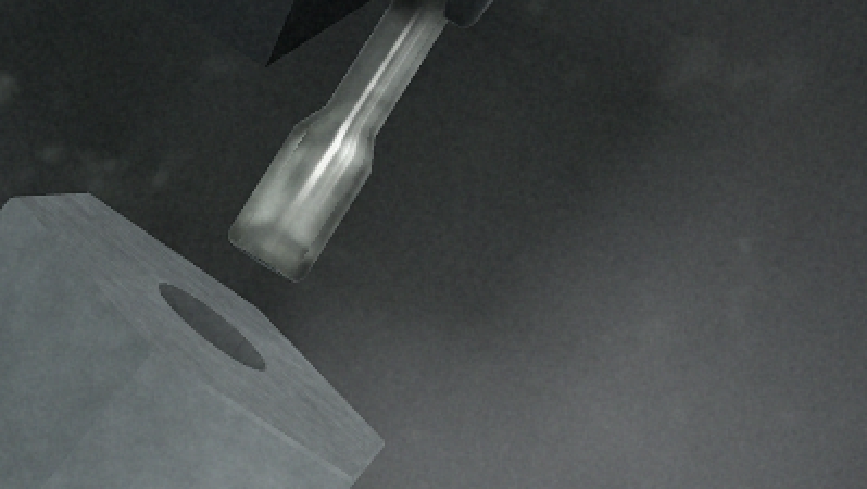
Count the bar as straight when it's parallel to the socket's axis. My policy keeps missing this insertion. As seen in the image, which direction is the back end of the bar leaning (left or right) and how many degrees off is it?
Left, 7 degrees
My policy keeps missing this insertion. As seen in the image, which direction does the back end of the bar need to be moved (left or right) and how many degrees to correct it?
Right, 7 degrees
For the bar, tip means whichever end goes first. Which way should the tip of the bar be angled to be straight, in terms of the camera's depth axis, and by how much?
Away from the camera, 12°
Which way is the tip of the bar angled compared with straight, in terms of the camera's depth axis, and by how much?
Toward the camera, 12°
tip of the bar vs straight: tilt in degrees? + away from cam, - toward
-12°
